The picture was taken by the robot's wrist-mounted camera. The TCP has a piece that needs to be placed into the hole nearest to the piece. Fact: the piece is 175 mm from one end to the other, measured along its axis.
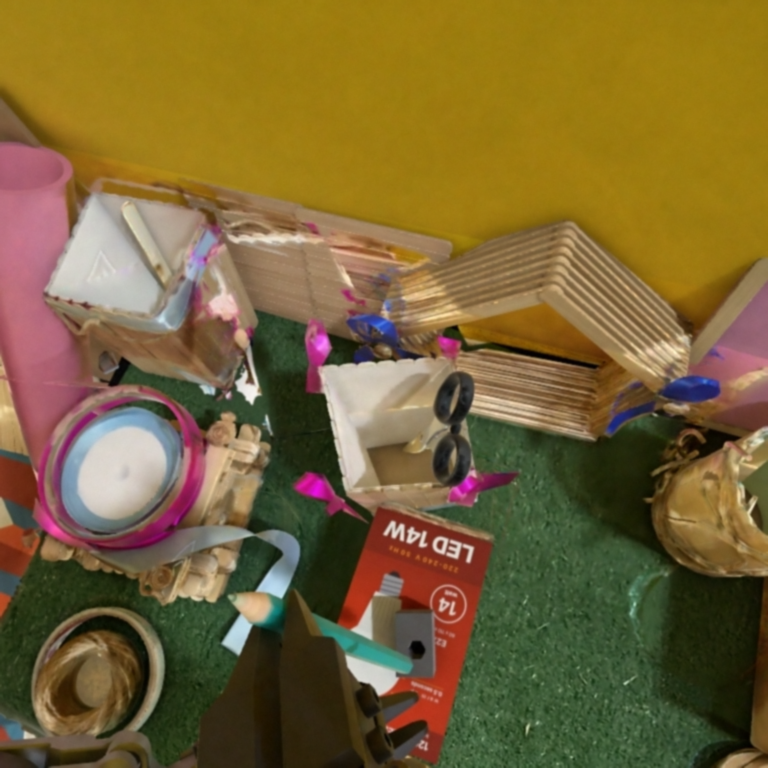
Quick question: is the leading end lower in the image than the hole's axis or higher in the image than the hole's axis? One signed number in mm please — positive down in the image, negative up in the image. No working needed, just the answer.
3
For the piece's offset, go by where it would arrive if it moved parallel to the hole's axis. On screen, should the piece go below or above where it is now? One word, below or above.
above
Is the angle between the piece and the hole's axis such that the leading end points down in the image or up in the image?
Down
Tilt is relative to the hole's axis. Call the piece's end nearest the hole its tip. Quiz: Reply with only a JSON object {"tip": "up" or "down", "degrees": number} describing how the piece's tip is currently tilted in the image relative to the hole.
{"tip": "down", "degrees": 12}
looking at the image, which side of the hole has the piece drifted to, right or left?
left
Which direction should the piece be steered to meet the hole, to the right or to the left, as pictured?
It should be steered to the right.
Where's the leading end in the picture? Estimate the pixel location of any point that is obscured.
(405, 665)
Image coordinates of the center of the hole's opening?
(416, 650)
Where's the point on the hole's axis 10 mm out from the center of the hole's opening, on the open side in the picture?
(414, 652)
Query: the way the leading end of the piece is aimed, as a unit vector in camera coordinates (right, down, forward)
[0.24, 0.48, 0.84]
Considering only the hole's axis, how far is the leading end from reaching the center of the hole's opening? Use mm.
Can't tell exactly from nearly end-on: probably 7 to 41 mm. A look from the side would settle it.
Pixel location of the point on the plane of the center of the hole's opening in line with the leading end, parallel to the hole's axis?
(410, 656)
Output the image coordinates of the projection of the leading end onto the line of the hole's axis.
(411, 658)
